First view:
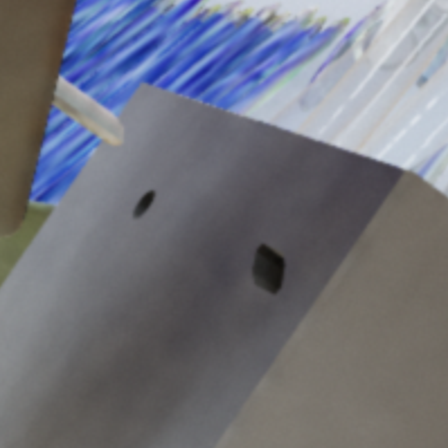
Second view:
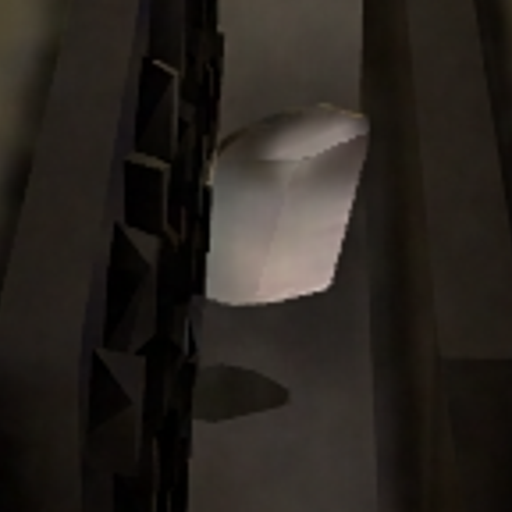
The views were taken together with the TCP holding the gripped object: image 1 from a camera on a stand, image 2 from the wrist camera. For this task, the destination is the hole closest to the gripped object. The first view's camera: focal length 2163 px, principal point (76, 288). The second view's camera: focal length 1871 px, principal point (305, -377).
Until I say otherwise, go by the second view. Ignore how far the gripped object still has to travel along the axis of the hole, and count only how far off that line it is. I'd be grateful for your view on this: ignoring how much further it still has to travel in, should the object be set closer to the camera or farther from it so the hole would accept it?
farther
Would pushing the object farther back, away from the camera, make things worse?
No
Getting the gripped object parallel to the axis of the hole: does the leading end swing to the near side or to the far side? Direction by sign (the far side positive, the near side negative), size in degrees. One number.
0.3
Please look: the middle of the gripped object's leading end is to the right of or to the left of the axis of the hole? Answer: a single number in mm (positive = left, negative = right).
-1
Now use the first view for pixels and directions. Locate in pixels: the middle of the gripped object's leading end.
(118, 134)
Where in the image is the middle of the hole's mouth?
(268, 268)
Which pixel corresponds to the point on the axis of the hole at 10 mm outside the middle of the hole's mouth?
(169, 198)
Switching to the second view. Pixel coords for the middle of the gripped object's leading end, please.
(255, 292)
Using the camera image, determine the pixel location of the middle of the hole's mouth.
(217, 393)
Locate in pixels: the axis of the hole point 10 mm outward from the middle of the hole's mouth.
(236, 315)
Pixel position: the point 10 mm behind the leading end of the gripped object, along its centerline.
(281, 194)
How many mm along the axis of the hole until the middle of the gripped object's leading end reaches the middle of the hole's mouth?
16 mm
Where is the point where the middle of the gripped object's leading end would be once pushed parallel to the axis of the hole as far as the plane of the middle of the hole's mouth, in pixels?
(220, 423)
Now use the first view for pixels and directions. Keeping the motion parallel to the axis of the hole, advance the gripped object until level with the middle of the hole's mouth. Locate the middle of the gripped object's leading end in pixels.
(281, 251)
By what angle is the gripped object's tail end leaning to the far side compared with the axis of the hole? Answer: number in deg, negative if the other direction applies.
0.3
